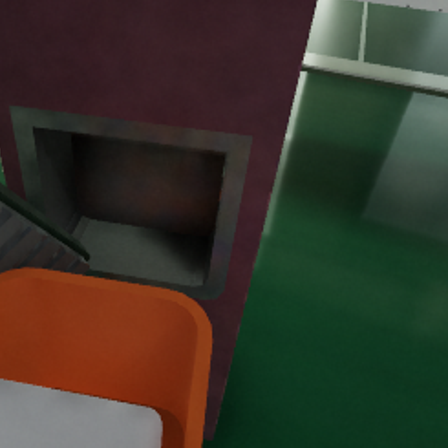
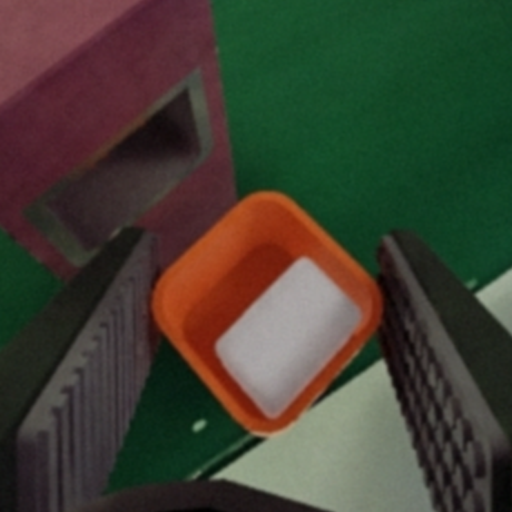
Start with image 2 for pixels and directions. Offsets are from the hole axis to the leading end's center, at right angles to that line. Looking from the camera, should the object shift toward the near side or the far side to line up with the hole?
Near side

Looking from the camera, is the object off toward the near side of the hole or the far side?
Far side

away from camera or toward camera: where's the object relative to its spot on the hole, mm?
away from camera, 11 mm
